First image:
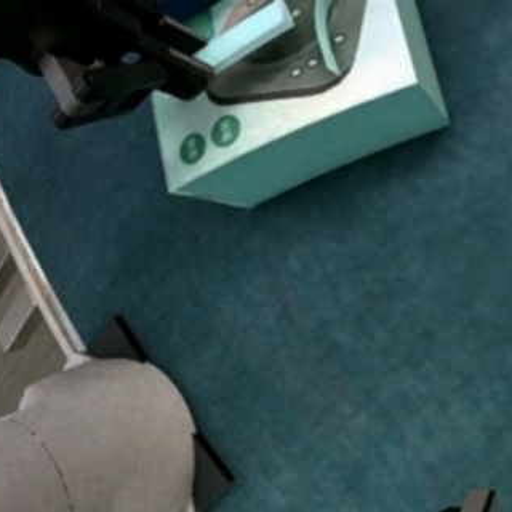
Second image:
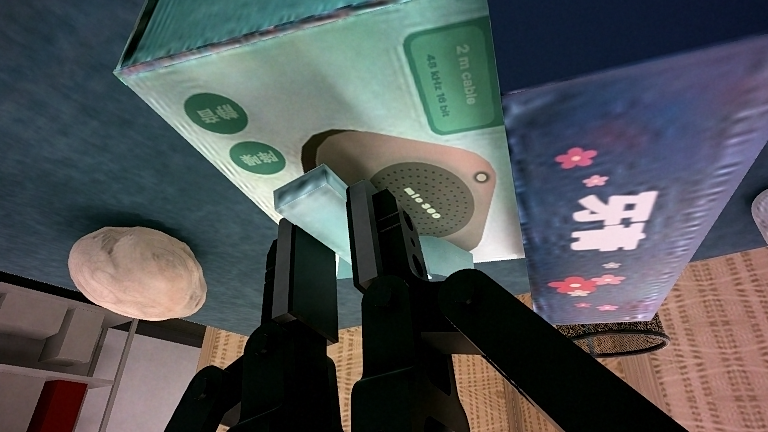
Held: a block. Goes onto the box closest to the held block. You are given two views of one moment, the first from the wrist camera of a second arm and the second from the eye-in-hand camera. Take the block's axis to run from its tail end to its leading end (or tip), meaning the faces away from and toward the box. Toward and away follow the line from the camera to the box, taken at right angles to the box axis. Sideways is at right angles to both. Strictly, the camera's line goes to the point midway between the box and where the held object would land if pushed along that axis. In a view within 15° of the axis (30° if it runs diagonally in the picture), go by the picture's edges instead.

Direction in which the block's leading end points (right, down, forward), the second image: [-0.18, -0.82, 0.55]
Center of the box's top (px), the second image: [380, 192]
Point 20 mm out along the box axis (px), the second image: [379, 237]
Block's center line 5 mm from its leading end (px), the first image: [222, 50]
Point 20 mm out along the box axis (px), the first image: [247, 44]
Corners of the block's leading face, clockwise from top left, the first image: [168, 83], [287, 4], [294, 25], [172, 106]
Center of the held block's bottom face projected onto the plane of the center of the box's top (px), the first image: [246, 65]

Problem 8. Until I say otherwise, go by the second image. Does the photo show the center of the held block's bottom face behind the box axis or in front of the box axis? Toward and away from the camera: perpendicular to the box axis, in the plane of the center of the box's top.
In front

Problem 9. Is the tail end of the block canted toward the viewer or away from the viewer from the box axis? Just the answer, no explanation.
Toward

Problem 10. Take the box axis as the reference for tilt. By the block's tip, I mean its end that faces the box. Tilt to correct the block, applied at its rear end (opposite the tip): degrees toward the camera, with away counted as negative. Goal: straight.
-5°
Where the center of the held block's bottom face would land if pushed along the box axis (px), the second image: [366, 177]
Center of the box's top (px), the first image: [263, 54]
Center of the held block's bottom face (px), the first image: [227, 54]
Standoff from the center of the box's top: 23.6 mm

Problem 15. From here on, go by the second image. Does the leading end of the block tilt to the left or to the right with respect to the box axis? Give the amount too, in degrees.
12 degrees left

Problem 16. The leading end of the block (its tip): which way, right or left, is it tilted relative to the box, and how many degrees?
Left, 12°

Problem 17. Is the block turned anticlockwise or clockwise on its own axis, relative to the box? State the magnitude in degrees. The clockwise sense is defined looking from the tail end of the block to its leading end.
9 degrees anticlockwise

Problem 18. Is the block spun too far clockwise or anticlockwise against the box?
anticlockwise
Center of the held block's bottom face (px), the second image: [363, 233]

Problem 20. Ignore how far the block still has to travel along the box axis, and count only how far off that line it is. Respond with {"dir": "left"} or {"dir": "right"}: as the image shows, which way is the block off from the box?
{"dir": "left"}

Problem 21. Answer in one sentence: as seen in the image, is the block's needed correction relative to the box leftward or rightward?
Its needed correction is rightward.

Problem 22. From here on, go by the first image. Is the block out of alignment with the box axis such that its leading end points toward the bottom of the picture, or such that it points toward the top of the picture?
Down

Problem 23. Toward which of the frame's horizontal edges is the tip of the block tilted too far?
Toward the bottom edge

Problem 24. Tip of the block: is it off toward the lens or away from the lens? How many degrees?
Toward the lens, 11°

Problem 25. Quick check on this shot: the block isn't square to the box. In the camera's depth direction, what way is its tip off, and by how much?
Toward the camera, 11°
